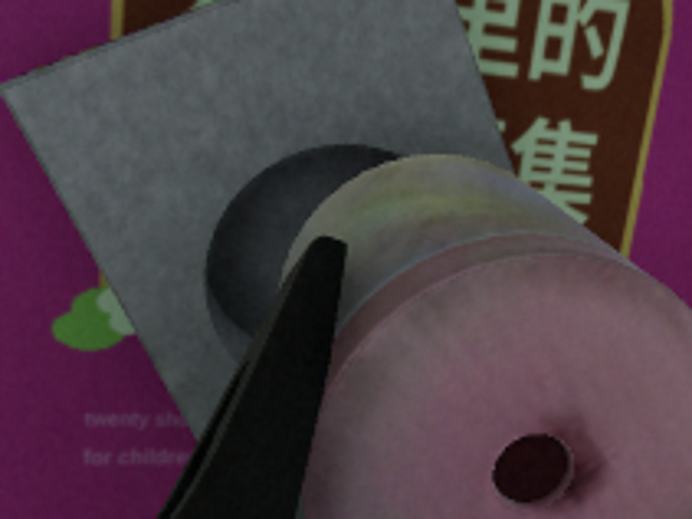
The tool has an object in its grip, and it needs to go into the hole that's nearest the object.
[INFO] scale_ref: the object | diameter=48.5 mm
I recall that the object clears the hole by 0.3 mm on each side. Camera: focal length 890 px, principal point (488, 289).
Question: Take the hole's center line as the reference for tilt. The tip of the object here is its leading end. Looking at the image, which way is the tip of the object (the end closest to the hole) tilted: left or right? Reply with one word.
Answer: right
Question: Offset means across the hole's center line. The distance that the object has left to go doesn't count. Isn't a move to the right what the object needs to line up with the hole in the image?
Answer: No
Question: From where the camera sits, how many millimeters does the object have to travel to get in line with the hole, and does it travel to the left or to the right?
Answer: 9.7 mm, to the left
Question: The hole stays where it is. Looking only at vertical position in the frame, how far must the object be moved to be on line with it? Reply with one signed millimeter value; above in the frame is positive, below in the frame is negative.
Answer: -2.2 mm
